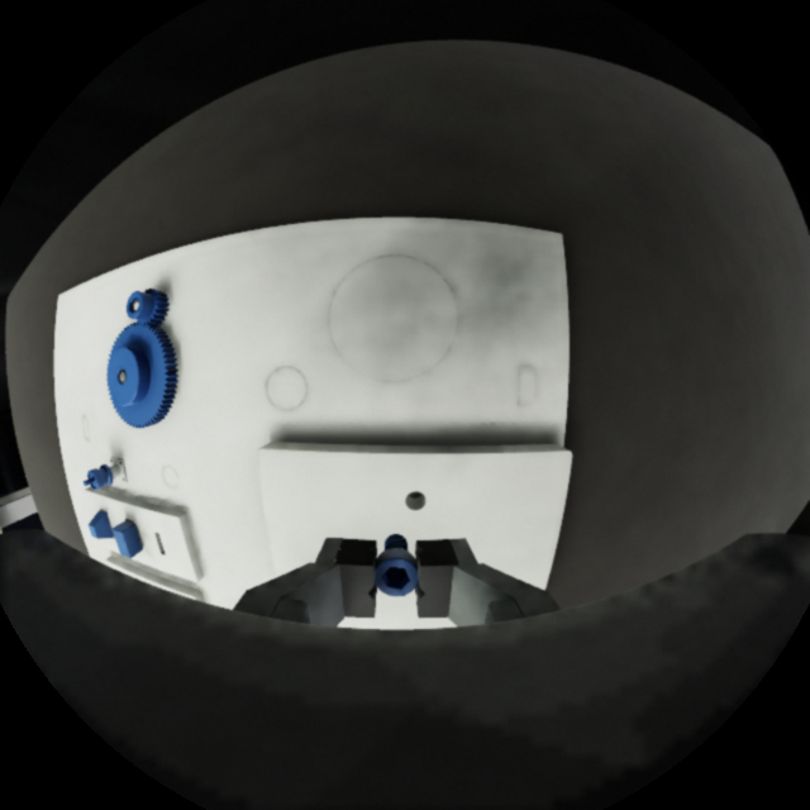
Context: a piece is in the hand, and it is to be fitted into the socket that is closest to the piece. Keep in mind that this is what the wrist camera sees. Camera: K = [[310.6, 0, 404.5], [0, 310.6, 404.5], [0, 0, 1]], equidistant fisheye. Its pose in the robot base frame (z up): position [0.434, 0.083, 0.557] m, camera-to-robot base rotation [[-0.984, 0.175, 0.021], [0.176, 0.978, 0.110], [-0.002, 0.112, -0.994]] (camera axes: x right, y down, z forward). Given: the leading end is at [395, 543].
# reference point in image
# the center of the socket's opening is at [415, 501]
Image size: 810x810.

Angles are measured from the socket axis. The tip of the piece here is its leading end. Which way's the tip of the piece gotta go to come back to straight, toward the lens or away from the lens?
Toward
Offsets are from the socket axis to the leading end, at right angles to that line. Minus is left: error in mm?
-8 mm
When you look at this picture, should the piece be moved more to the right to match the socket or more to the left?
right
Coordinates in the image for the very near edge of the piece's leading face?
[395, 533]
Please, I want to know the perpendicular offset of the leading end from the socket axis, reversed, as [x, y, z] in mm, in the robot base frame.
[-8.5, -1.7, 0.0]
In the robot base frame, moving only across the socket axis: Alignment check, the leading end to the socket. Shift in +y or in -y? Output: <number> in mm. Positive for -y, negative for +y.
+2
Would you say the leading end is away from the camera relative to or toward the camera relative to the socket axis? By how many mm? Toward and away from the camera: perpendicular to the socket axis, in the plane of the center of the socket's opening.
away, 3 mm
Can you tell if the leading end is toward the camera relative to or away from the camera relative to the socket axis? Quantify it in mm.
away, 3 mm
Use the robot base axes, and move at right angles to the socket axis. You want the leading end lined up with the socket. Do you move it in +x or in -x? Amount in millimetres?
-x, 8 mm
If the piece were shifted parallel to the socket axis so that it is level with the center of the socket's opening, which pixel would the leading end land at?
[397, 507]
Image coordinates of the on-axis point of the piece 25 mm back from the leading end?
[395, 573]
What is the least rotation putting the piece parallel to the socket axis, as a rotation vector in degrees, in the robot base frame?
[-11, 3, 0]
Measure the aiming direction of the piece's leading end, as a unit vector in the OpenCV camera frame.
[-0.02, 0.09, 1.00]
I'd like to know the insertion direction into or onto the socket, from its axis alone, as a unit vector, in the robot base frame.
[0.00, 0.00, -1.00]
